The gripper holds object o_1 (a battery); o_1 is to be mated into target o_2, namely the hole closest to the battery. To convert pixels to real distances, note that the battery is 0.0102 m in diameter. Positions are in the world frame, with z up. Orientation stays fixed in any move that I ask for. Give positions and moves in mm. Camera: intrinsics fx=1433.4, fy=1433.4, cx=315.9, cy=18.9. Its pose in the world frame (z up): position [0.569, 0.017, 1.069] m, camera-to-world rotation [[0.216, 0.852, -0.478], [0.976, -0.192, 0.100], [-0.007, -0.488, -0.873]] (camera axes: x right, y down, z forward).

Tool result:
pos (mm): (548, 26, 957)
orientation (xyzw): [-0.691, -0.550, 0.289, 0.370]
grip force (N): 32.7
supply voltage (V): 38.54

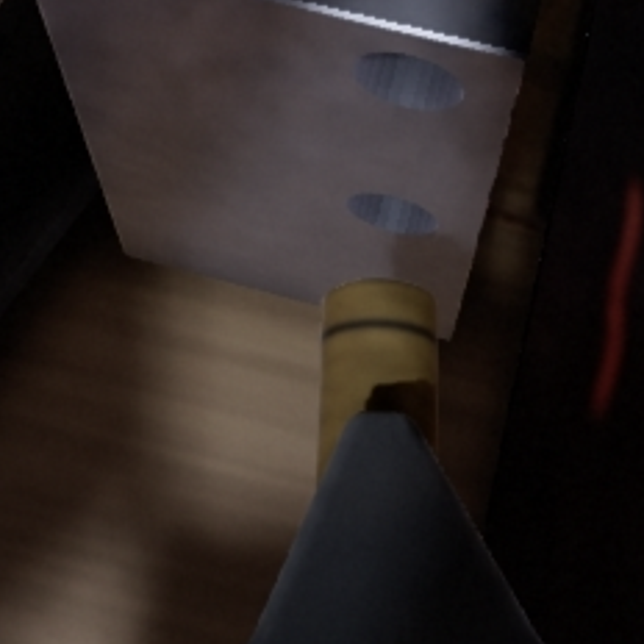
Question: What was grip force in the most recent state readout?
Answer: 32.7 N
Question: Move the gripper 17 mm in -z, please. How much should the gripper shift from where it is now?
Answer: (0, 0, -17)
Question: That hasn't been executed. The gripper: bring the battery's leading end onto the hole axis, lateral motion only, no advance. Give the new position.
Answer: (547, 24, 958)
